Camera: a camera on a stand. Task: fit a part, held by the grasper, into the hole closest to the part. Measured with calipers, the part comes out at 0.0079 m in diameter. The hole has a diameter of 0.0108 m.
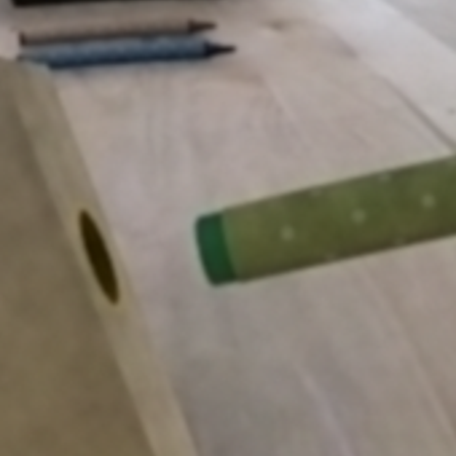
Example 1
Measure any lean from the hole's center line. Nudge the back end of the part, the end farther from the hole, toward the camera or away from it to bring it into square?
Away from it

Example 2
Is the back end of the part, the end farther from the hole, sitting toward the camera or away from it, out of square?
Toward the camera

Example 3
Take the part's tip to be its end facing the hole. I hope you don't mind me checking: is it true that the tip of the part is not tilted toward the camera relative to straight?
Yes

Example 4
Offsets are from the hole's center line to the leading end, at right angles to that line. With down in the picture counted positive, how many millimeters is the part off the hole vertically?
3.2 mm

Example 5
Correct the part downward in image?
No

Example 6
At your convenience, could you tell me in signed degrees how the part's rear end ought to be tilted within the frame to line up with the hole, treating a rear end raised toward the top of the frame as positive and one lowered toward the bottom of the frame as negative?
+5.4°

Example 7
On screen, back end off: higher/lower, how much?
Lower, 5.4°
